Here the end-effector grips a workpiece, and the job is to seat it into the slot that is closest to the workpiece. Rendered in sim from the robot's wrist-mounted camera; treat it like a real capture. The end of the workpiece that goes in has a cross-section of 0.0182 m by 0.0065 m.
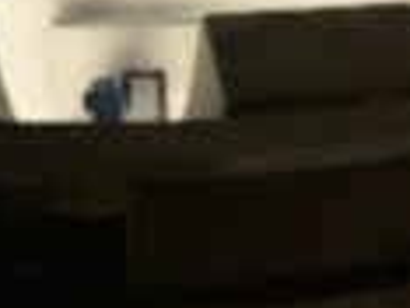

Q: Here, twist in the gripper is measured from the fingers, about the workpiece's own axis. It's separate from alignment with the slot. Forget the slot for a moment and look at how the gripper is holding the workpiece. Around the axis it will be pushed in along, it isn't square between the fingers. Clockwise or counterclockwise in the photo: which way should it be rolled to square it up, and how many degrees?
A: clockwise, 9 degrees
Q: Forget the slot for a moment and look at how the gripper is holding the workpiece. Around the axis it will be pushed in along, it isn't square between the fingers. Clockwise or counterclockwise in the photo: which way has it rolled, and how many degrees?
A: counterclockwise, 9 degrees
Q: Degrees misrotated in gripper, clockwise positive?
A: -9°
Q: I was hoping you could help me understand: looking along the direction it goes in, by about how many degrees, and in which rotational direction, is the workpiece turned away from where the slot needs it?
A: 9° counterclockwise
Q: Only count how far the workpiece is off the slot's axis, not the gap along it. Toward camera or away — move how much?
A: 2.5 mm away from the camera.
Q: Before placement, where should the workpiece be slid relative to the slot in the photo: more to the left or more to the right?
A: It should be slid more to the right.
